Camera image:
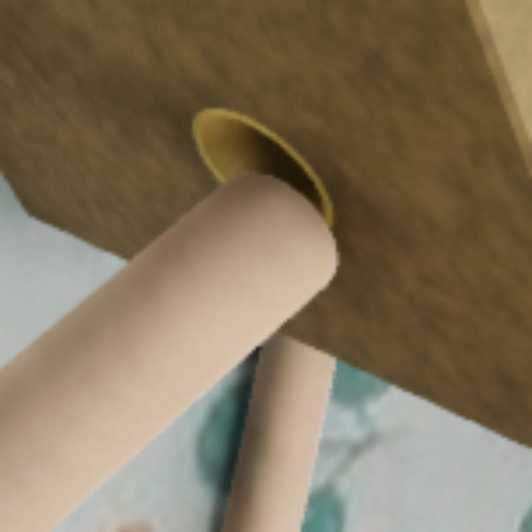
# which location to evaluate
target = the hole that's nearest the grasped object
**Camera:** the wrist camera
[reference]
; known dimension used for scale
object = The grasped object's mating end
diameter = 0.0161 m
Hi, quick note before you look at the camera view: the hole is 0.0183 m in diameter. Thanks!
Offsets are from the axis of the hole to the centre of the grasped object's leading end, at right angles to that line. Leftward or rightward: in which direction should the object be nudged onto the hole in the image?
Leftward
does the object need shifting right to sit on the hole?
no
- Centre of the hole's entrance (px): (260, 172)
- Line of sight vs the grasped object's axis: 64°
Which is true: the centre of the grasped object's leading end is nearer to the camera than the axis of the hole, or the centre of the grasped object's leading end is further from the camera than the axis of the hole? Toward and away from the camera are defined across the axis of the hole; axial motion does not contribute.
Nearer
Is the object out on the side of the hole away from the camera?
No
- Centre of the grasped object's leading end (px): (300, 211)
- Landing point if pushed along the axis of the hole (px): (311, 199)
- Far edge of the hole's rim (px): (240, 196)
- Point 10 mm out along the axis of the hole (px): (208, 226)
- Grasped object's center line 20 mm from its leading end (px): (179, 314)
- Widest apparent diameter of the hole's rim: 153 px
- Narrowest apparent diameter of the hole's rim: 64 px
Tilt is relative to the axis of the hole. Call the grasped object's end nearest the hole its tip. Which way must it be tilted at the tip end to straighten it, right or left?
left
